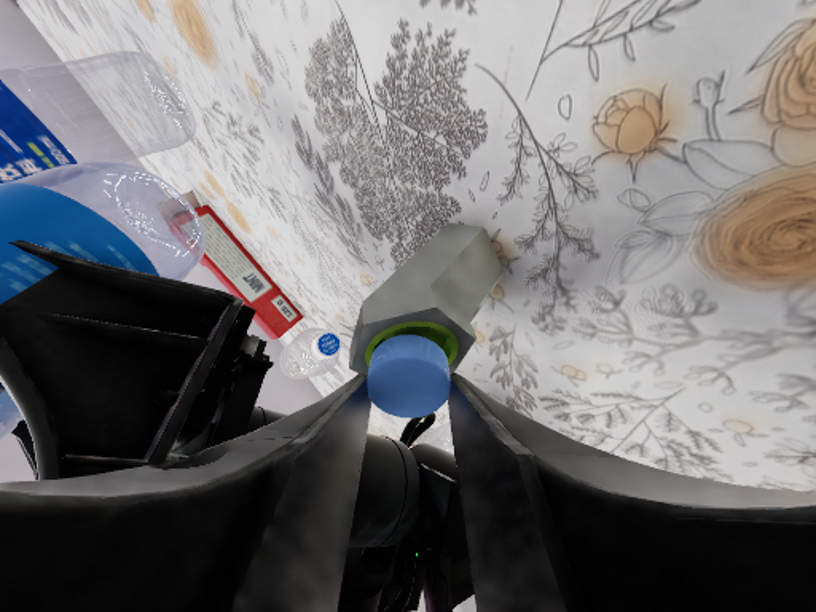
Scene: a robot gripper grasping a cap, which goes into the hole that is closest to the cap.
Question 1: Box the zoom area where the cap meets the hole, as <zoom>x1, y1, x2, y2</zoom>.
<zoom>340, 300, 500, 460</zoom>
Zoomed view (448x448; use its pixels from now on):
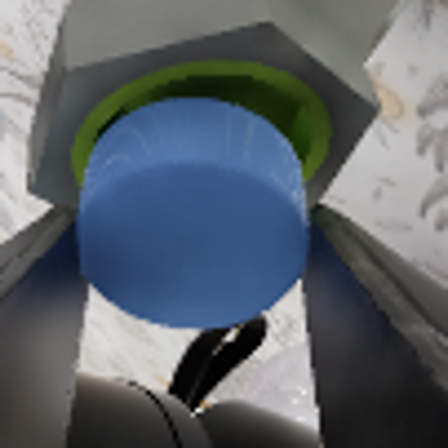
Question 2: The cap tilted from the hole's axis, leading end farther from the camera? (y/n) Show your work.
Leading end at (193, 185)
10 mm back along its center line: (191, 233)
If it were straight, that would be at (202, 242)
The difference has a component of 9.1 px closer to the camera
At about 3.99 px/mm, that's 9.1 / 3.99 = 2.3 mm
Its rear end leans asin(2.3 / 10) = 13° that way, so its leading end points farther from the camera
So: yes
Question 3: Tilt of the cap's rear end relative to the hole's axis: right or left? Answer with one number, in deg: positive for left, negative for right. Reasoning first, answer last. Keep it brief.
Leading end at (193, 185)
10 mm back along its center line: (191, 233)
If it were straight, that would be at (202, 242)
The difference has a component of 9.1 px left
At about 7.12 px/mm, that's 9.1 / 7.12 = 1.3 mm
Its rear end leans asin(1.3 / 10) = 7° that way, so its leading end points right
So: 7
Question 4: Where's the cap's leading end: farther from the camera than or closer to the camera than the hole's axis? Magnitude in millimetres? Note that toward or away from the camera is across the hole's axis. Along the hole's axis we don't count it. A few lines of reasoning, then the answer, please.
Leading end at (193, 185), hole at (203, 153)
Gap along the axis ≈ 6.3 mm
Pushed straight in, it lands at (188, 152)
Its miss has a component of 3.6 px closer to the camera
Scale that way ≈ 4.02 px/mm
Offset = 3.6 / 4.02 = 0.9 mm
So: 0.9 mm closer
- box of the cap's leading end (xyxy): [86, 96, 301, 262]
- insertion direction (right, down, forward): [-0.12, -0.66, 0.74]
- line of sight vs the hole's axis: 52°
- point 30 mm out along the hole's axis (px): (234, 335)
